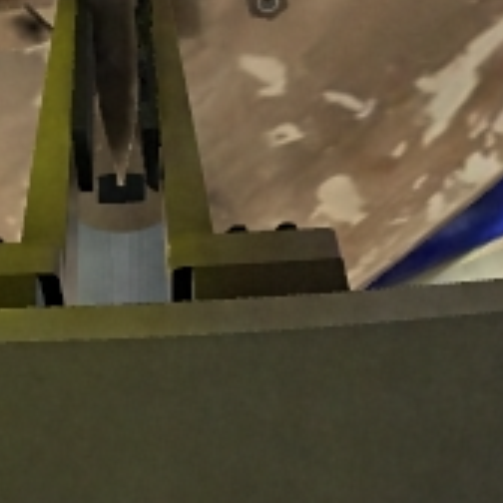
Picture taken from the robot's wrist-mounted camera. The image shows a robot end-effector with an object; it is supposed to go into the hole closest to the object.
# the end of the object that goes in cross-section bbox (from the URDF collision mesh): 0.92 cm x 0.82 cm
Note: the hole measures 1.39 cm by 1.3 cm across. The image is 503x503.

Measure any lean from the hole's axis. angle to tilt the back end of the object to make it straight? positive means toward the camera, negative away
-3°

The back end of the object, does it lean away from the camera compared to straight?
No
